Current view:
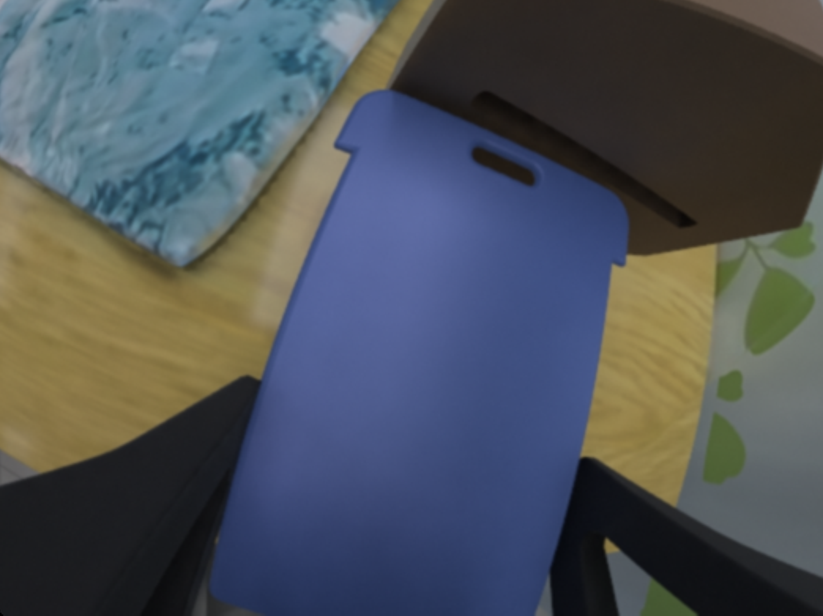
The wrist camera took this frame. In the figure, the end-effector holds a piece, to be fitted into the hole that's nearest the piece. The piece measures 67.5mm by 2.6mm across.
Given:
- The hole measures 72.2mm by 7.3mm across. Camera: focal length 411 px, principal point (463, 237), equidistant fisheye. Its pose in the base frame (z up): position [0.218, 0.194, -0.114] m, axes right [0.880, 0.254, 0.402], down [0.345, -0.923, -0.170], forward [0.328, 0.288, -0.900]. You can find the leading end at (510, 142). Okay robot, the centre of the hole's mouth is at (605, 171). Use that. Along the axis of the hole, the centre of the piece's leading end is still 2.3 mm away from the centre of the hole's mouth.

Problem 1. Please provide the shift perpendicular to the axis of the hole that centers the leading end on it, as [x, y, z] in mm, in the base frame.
[23.6, 0.0, 4.9]
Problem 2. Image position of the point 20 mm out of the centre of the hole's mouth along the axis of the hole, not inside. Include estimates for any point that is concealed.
(593, 249)
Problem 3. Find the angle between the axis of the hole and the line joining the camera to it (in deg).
60°
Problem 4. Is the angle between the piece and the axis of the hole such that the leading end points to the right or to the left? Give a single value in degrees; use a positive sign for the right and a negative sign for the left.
-1
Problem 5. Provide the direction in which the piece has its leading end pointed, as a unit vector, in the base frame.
[0.05, 0.99, -0.12]
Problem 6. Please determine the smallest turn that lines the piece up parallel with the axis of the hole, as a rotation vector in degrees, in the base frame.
[7, 0, 3]
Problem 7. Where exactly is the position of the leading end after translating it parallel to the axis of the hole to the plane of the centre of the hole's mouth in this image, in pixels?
(512, 134)
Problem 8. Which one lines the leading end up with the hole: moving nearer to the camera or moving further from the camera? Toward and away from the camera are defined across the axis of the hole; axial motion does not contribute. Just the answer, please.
further
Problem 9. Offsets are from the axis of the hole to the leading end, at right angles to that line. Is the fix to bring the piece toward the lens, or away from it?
Away from the lens, 8.1 mm.
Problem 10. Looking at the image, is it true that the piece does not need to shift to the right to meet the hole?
No
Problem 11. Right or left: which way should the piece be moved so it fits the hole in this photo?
right
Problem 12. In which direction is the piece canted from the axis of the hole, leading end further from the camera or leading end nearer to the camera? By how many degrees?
further, 7°
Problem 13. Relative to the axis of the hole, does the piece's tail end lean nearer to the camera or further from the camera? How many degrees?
nearer, 7°
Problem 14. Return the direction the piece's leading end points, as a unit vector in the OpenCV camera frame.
[0.25, -0.88, 0.41]
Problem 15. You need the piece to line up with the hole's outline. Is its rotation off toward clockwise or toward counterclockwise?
It's off toward counterclockwise.
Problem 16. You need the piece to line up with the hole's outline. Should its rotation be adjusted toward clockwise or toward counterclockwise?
It should be adjusted toward clockwise.
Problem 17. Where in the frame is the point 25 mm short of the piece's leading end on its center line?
(485, 242)
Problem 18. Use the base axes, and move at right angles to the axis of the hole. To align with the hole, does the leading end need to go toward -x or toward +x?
+x
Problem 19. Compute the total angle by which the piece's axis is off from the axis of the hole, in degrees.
7°
